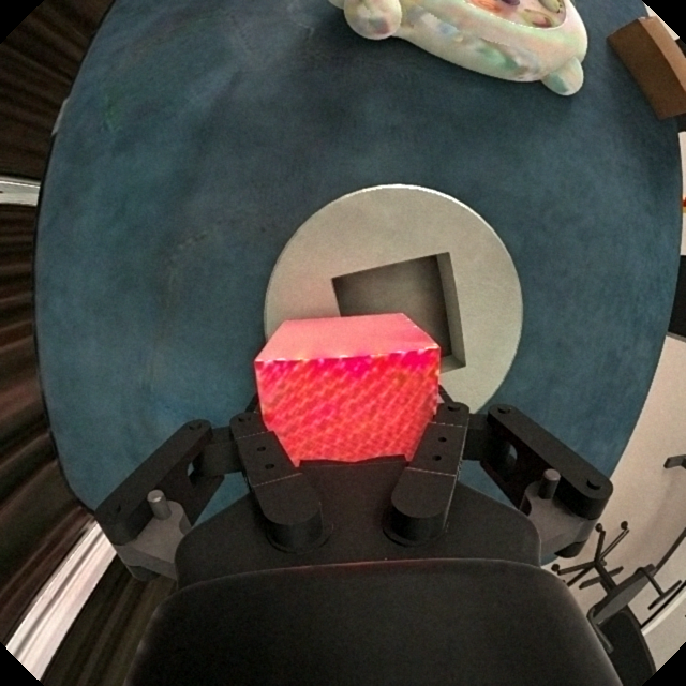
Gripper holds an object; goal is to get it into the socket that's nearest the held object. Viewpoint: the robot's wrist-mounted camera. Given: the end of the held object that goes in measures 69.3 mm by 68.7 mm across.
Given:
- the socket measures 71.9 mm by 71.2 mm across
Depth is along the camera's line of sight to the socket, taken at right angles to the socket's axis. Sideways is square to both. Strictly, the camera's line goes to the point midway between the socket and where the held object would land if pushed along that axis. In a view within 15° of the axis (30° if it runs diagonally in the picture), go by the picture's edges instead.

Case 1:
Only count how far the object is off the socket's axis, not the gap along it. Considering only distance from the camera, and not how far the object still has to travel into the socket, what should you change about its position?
Move it closer to the camera
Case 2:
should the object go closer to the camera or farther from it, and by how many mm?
closer to the camera, 14.2 mm
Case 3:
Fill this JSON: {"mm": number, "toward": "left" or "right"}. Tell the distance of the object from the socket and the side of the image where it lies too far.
{"mm": 41.8, "toward": "left"}
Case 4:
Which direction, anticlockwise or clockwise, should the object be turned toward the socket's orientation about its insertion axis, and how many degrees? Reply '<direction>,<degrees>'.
anticlockwise,10
